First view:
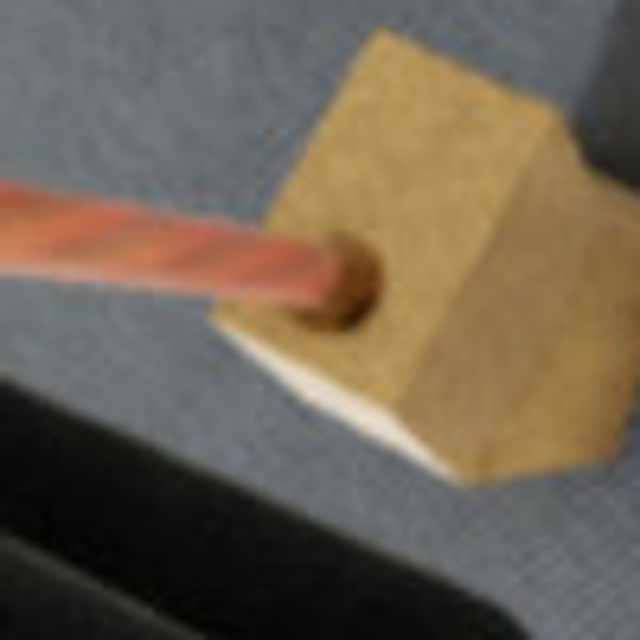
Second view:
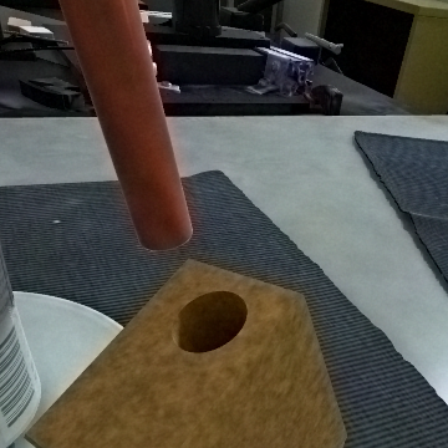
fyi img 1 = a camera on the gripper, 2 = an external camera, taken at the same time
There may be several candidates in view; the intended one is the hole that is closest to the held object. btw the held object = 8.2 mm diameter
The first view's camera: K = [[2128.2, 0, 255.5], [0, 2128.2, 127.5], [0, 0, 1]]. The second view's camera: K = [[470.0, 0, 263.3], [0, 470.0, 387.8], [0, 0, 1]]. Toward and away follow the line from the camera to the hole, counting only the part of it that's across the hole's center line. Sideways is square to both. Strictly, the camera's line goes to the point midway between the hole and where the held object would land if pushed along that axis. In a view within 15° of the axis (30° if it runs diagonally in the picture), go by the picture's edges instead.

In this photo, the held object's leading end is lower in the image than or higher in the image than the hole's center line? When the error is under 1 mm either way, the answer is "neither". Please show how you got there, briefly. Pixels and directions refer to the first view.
Leading end at [308, 271], hole at [330, 282]
Gap along the axis ≈ 15.8 mm
Pushed straight in, it lands at [338, 303]
Its miss has a component of 21.6 px down in the image
Scale that way ≈ 7.47 px/mm
Offset = 21.6 / 7.47 = 2.9 mm
So: Lower
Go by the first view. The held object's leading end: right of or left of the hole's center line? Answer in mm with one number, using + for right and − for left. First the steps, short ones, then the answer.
Leading end at [308, 271], hole at [330, 282]
Gap along the axis ≈ 15.8 mm
Pushed straight in, it lands at [338, 303]
Its miss has a component of 7.4 px right
Scale that way ≈ 7.53 px/mm
Offset = 7.4 / 7.53 = 1.0 mm
So: 1.0
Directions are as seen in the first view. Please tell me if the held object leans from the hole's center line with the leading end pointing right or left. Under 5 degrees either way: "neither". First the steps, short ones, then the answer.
Leading end at [308, 271]
50 mm back along its center line: [122, 243]
If it were straight, that would be at [185, 141]
The difference has a component of 67.2 px left
At about 9.43 px/mm, that's 67.2 / 9.43 = 7.1 mm
Its back end leans asin(7.1 / 50) = 8° that way, so its leading end points right
So: Right
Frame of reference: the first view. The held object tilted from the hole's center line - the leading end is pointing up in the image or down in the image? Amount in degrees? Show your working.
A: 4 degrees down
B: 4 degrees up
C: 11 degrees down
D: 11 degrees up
Leading end at [308, 271]
50 mm back along its center line: [122, 243]
If it were straight, that would be at [185, 141]
The difference has a component of 92.3 px down in the image
At about 9.41 px/mm, that's 92.3 / 9.41 = 9.8 mm
Its back end leans asin(9.8 / 50) = 11° that way, so its leading end points up in the image
So: D
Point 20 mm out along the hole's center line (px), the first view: [291, 239]
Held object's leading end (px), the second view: [166, 238]
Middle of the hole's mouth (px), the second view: [208, 320]
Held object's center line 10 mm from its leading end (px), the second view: [147, 170]
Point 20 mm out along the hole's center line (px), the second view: [155, 226]
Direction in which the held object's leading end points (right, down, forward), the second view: [0.12, 0.71, 0.70]
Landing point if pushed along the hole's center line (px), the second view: [206, 309]
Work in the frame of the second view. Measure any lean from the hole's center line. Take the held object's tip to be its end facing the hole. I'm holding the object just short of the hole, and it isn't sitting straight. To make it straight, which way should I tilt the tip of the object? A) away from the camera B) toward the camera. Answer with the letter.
A
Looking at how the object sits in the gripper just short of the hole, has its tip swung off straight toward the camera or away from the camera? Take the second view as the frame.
Its tip has swung 6° toward the camera.
